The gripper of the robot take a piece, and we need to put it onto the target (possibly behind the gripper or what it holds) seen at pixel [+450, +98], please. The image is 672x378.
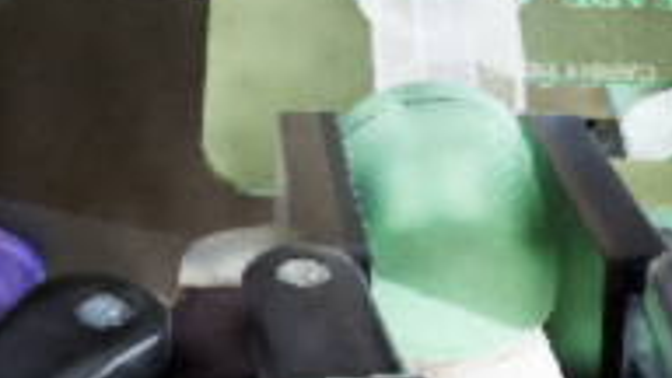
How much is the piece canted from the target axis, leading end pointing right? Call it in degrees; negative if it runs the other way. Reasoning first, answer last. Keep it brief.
Leading end at [423, 152]
20 mm back along its center line: [448, 278]
If it were straight, that would be at [433, 301]
The difference has a component of 17.0 px right
At about 8.79 px/mm, that's 17.0 / 8.79 = 1.9 mm
Its tail end leans asin(1.9 / 20) = 5° that way, so its leading end points left
So: -5

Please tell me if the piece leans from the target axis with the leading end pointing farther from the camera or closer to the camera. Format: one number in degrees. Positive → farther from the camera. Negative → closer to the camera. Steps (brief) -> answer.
If it were straight, the piece would be seen about 59° from end-on
It's seen about 46° from end-on
Its tail end leans 59 - 46 = 13° closer to the camera, so its leading end points farther from the camera
So: 13
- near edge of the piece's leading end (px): [415, 80]
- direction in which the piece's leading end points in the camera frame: [0.01, -0.56, 0.83]
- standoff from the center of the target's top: 8.1 mm
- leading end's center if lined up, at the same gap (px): [454, 152]
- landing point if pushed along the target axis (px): [420, 98]
